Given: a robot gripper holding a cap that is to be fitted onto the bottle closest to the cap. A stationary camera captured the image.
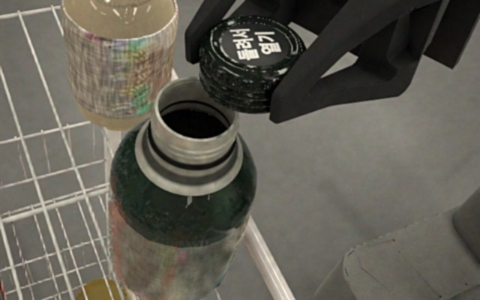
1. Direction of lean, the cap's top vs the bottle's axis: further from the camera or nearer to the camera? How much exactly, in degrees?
Further, 4°
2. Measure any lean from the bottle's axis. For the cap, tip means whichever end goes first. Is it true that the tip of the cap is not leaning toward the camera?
No
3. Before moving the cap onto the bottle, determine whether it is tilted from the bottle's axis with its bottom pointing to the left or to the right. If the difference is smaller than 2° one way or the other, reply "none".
Right
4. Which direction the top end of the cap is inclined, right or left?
It is inclined to the left.
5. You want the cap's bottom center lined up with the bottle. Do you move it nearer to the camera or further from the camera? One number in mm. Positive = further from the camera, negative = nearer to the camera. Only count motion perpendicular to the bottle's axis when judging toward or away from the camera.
-9
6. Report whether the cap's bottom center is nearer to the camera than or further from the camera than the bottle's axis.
Further
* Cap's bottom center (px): [250, 78]
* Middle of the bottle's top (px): [197, 107]
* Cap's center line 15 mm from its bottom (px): [254, 46]
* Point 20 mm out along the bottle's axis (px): [204, 70]
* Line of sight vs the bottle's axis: 41°
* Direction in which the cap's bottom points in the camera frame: [-0.09, 0.66, 0.74]
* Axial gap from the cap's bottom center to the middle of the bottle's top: 12 mm
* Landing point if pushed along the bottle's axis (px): [243, 100]
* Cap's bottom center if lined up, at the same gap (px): [201, 85]
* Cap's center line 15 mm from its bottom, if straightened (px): [258, 49]
